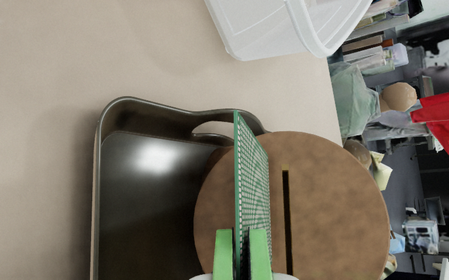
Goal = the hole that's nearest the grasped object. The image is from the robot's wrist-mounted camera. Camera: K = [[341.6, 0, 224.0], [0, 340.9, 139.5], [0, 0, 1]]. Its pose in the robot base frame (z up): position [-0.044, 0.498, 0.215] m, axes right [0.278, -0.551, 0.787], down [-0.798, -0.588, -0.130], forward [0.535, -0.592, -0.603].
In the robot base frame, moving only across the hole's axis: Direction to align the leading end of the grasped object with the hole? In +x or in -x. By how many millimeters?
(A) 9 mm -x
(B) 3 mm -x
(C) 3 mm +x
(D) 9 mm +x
A
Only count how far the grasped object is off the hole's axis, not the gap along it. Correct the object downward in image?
Yes
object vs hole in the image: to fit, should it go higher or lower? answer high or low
low
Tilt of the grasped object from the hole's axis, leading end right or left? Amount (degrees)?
Right, 5°
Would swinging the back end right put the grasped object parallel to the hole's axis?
Yes
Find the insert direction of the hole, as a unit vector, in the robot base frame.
[0.42, -0.76, -0.50]
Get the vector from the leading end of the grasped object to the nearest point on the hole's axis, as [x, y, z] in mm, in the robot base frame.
[-8.7, -12.5, 11.6]
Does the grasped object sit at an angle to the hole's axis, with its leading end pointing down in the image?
Yes
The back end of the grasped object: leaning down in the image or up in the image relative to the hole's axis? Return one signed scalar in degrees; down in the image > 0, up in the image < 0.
-2
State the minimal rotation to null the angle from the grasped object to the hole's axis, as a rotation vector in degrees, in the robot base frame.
[5, 2, 2]
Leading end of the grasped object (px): [268, 207]
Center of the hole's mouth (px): [287, 225]
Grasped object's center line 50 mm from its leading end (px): [259, 205]
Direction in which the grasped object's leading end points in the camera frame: [0.23, 0.21, 0.95]
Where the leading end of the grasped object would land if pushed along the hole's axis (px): [269, 207]
